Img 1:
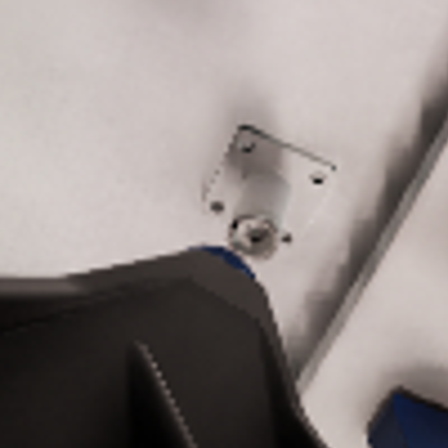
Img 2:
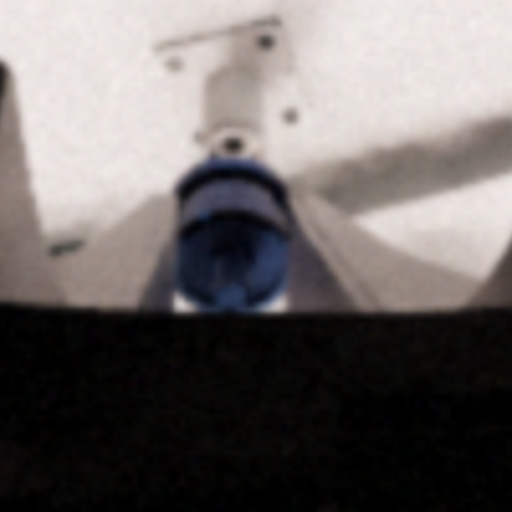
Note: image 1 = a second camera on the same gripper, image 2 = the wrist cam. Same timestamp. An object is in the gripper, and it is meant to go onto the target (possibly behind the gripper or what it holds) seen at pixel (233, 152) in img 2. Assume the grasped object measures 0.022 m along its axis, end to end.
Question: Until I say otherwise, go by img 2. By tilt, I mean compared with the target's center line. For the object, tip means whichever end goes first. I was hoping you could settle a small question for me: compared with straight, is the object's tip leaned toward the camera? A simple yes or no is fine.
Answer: No
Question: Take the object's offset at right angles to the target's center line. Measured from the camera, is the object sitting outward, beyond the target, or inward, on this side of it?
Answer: Inward
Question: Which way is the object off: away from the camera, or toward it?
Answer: toward
